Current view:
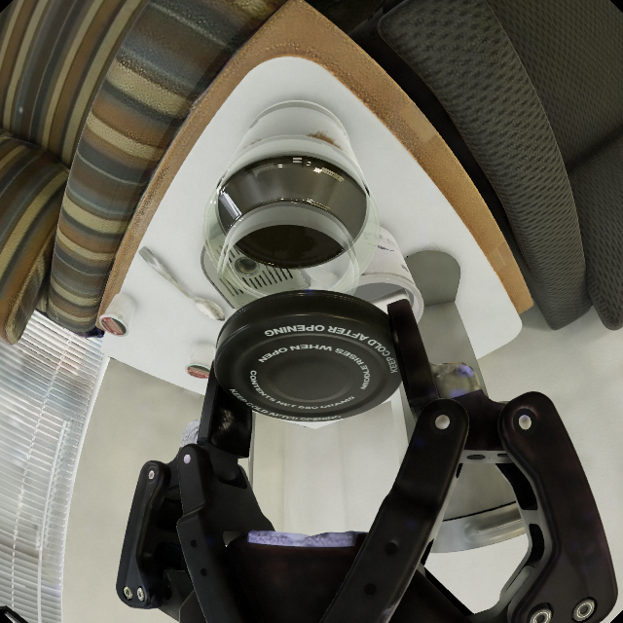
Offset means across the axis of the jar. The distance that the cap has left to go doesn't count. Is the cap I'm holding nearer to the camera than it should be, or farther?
It's farther than it should be.
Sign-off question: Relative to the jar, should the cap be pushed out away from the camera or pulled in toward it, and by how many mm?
In toward the camera, 5.5 mm
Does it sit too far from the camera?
Yes.
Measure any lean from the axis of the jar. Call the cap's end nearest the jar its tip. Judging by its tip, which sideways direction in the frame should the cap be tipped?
Left
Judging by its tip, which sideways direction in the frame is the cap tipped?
Right
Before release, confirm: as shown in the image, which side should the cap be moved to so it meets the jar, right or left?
Left
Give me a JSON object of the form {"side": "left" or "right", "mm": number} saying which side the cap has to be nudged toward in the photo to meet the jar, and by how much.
{"side": "left", "mm": 8.8}
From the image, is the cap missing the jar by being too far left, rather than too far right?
No
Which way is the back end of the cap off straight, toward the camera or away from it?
Toward the camera, by 5°.
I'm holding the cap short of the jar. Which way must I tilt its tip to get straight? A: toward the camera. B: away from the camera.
A
